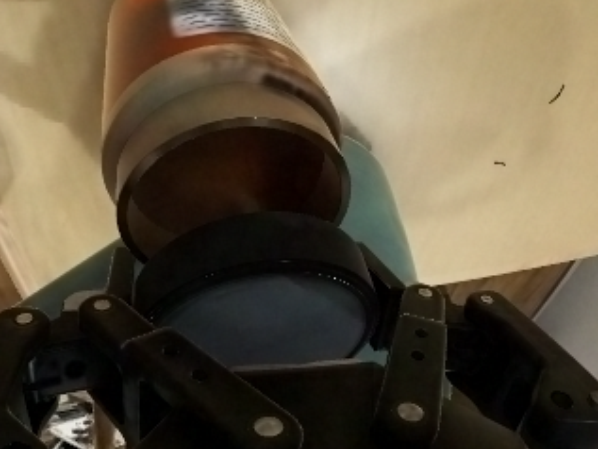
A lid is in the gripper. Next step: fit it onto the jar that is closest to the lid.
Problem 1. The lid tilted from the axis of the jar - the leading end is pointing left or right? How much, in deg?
0.5 degrees right
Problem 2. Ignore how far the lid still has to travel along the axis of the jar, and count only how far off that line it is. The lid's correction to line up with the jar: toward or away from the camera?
Toward
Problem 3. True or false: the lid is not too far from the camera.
False
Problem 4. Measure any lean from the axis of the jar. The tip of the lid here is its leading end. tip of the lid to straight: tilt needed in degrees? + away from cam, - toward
-4.0°
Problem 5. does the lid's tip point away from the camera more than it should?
yes
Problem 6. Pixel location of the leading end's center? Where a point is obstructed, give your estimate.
(250, 298)
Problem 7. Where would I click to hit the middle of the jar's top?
(236, 215)
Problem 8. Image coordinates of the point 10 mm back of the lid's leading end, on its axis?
(255, 325)
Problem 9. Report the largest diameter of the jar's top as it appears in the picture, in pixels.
239
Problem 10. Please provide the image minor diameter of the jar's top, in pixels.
165
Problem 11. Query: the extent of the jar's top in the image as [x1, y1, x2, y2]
[115, 116, 351, 286]
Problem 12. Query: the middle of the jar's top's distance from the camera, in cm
13.5 cm
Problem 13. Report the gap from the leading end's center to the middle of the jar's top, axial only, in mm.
8
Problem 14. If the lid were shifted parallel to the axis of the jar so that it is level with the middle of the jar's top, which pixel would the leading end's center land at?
(246, 277)
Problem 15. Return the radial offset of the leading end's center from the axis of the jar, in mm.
30
